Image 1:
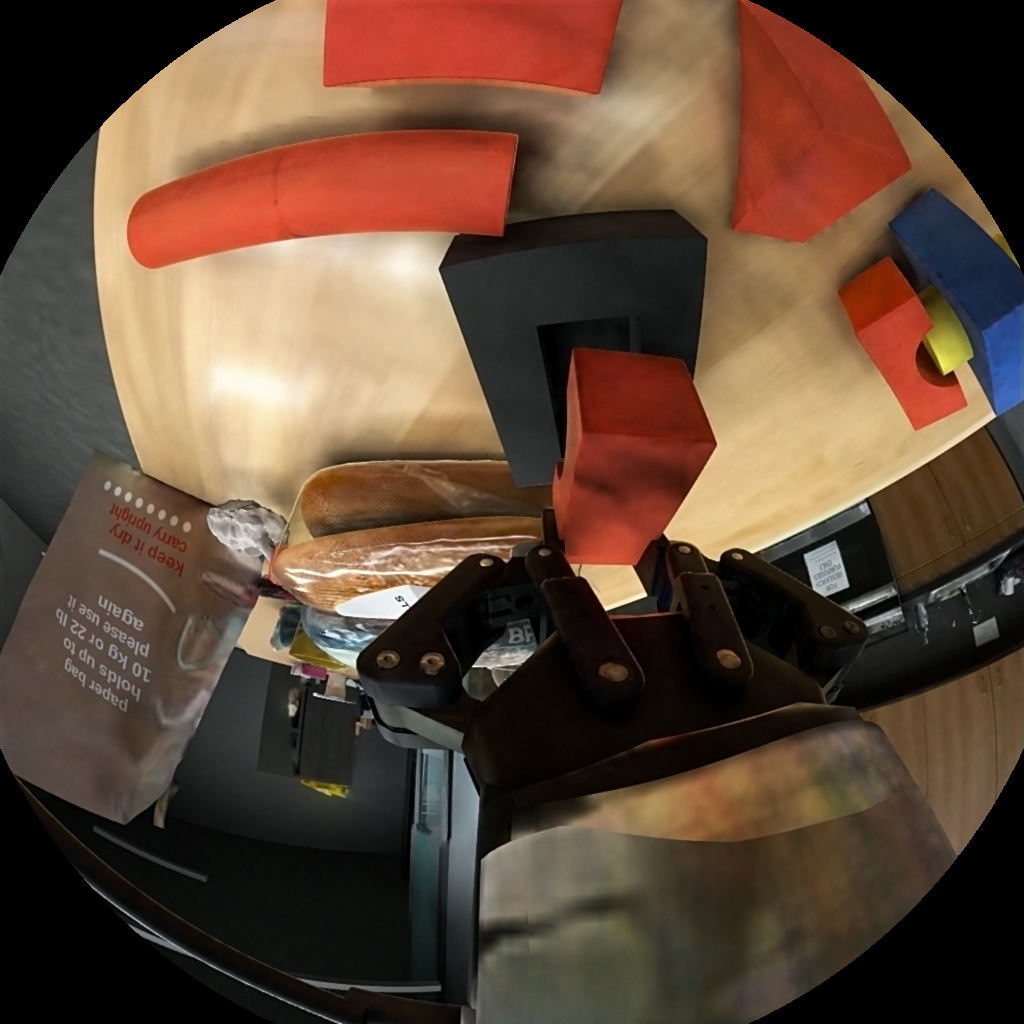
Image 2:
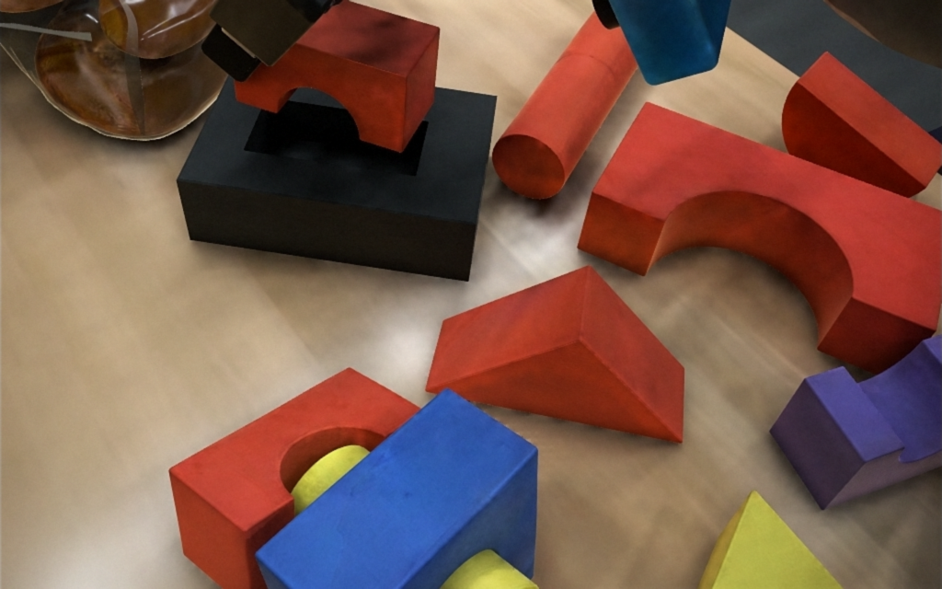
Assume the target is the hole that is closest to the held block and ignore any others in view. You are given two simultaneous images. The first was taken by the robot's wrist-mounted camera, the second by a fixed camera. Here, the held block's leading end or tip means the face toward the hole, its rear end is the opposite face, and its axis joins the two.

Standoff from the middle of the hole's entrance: 20.6 mm
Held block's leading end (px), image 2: [336, 102]
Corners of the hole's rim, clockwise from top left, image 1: [535, 325], [640, 315], [636, 451], [561, 458]
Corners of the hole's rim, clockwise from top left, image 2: [266, 97], [428, 121], [415, 176], [243, 150]
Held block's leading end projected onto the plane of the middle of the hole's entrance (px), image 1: [602, 396]
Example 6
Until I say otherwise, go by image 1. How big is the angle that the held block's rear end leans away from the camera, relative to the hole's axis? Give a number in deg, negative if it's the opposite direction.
-1
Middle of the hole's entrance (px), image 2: [338, 135]
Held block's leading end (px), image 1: [608, 432]
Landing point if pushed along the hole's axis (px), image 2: [338, 139]
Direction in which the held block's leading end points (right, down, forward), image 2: [-0.10, 0.64, 0.76]
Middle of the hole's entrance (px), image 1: [595, 397]
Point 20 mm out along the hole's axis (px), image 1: [601, 432]
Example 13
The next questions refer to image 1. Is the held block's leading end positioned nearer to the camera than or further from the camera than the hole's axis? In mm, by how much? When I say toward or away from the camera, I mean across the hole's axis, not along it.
Nearer, 0.1 mm
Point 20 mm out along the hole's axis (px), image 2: [337, 99]
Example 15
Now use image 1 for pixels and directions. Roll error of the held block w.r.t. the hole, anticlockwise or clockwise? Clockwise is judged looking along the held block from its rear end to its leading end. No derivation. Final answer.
Clockwise
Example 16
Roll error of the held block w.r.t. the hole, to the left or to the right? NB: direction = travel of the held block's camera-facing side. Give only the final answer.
Right
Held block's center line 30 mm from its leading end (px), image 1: [618, 497]
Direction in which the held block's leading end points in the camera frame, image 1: [0.04, -0.85, 0.53]
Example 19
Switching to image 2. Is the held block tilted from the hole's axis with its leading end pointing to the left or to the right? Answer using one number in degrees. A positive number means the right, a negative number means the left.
-1
